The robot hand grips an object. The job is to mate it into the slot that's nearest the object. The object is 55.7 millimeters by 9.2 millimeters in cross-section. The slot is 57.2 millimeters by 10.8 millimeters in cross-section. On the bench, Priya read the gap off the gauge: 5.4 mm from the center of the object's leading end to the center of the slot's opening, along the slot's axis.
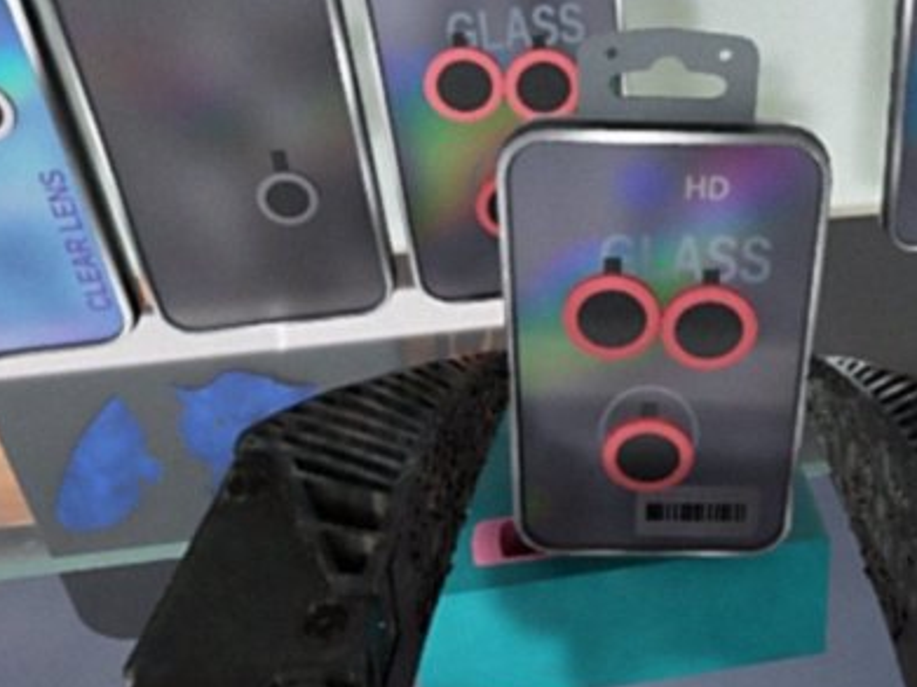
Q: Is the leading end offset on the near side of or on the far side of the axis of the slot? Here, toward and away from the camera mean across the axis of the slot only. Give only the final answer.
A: near side

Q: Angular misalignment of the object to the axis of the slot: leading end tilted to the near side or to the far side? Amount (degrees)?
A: near side, 1°

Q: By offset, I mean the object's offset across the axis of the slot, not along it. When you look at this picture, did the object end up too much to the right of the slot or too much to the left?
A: right

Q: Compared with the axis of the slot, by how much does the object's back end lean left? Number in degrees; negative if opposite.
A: -5

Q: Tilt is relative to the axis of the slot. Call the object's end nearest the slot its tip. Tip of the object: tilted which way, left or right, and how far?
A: 5° to the left

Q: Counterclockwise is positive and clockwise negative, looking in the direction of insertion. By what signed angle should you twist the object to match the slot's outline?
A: +7°

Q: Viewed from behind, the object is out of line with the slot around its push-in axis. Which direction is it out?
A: Clockwise
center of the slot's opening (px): (631, 521)
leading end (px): (652, 542)
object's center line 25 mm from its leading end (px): (655, 447)
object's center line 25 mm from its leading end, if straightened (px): (645, 449)
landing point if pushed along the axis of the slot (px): (653, 560)
